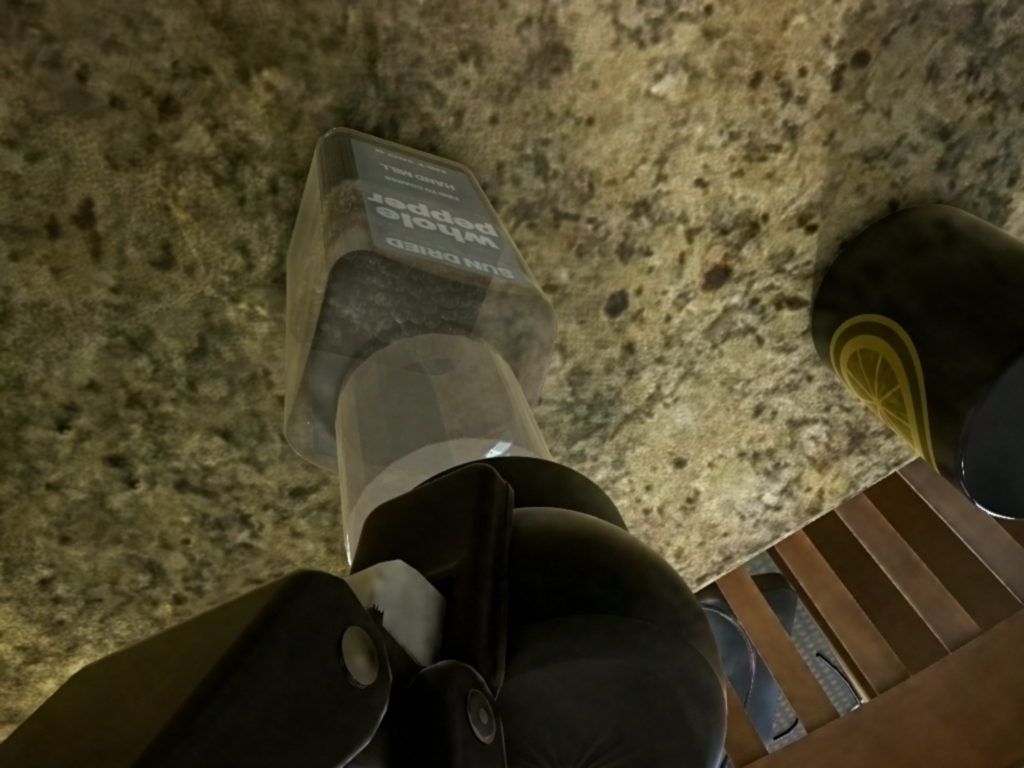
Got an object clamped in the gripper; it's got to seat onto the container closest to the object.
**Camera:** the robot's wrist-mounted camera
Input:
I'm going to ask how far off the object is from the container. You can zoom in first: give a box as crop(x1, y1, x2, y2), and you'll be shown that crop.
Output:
crop(110, 238, 640, 768)
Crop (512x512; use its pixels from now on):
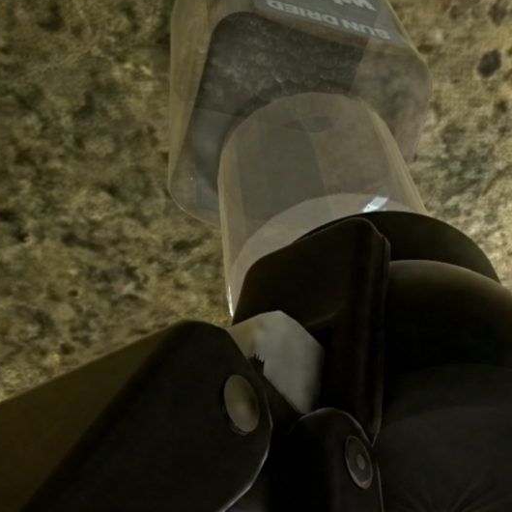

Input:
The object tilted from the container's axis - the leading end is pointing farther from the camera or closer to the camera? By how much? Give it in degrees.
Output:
6° farther

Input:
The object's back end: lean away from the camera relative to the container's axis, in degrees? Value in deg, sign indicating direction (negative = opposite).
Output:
-6

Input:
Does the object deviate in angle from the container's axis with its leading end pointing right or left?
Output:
left

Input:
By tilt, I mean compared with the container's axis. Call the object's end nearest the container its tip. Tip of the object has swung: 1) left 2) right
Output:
1

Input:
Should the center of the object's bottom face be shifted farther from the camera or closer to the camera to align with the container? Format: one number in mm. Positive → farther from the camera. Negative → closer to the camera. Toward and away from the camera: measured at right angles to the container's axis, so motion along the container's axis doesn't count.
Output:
0.1

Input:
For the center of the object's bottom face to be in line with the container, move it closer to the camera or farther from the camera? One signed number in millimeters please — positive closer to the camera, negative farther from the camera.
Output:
-0.1

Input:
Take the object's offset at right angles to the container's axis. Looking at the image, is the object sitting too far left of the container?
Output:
No

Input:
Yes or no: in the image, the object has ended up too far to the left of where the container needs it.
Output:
No

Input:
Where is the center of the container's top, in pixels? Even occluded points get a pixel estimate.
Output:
(339, 286)

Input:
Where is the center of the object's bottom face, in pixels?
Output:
(373, 329)

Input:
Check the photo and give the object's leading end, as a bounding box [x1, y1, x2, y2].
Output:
[236, 210, 501, 436]

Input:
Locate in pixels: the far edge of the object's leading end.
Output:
(399, 429)

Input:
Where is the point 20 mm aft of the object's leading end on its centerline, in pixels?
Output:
(398, 405)

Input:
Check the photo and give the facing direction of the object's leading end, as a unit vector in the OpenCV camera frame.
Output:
[-0.22, -0.39, 0.89]

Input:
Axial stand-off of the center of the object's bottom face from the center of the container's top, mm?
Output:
14.0 mm

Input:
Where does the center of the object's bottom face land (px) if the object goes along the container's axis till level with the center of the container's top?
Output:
(358, 280)
